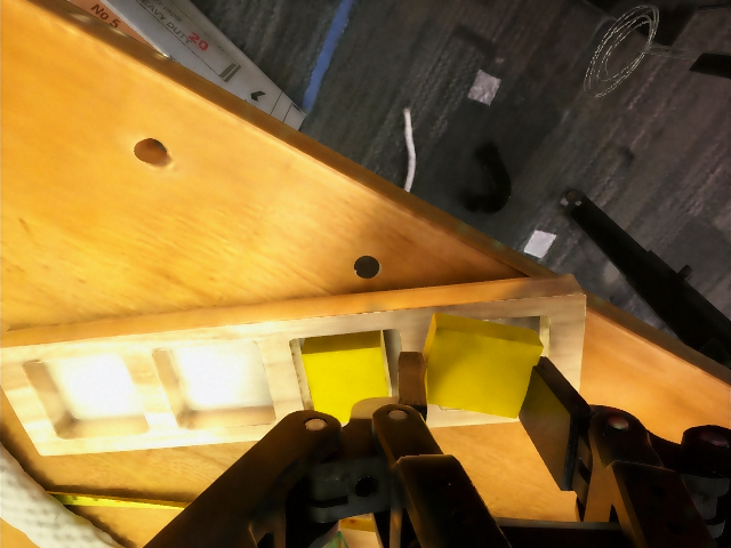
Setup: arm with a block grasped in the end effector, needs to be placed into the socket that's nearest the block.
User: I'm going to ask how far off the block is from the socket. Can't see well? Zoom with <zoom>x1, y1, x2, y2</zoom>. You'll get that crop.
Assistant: <zoom>350, 130, 690, 470</zoom>
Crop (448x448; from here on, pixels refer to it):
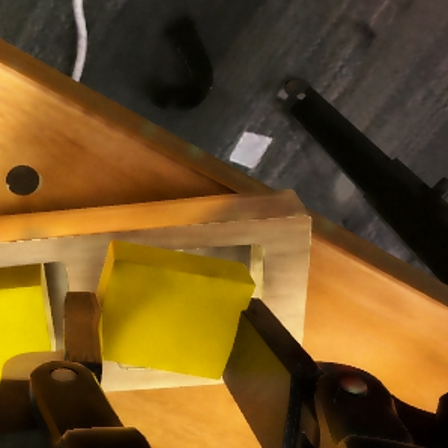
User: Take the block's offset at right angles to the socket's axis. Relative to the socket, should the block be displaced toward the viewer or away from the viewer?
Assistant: Away from the viewer
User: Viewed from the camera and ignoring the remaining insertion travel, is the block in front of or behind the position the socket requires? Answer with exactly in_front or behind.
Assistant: in_front
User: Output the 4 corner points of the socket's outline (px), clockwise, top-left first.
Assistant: [108, 255], [263, 242], [259, 360], [117, 370]
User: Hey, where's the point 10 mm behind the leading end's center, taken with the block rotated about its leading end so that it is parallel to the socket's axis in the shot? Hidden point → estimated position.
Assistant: [168, 324]
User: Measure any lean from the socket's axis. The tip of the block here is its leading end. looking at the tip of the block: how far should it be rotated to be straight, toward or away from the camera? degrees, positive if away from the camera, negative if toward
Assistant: -5°
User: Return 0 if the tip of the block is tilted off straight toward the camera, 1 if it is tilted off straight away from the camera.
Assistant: 1
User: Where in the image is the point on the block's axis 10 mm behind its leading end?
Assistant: [169, 321]
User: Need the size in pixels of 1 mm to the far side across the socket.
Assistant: 3.0
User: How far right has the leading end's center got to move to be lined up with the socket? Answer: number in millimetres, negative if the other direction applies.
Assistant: 5.1
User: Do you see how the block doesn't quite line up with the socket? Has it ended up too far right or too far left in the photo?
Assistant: It's ended up too far left.
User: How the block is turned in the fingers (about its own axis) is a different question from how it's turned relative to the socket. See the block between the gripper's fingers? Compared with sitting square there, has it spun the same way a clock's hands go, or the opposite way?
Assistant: It has spun the same way as a clock's hands, by 9°.
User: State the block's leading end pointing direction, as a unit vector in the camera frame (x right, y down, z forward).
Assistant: [0.03, -0.36, 0.93]
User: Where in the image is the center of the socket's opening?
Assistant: [186, 309]
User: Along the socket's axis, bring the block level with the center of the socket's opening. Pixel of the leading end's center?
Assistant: [153, 260]
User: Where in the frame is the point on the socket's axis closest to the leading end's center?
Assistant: [198, 350]
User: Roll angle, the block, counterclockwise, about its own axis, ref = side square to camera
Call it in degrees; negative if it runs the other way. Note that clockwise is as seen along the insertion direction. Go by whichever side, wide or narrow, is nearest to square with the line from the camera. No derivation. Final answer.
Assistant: -29
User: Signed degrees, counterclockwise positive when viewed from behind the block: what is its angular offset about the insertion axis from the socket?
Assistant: -17
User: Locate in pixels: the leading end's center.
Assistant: [162, 298]
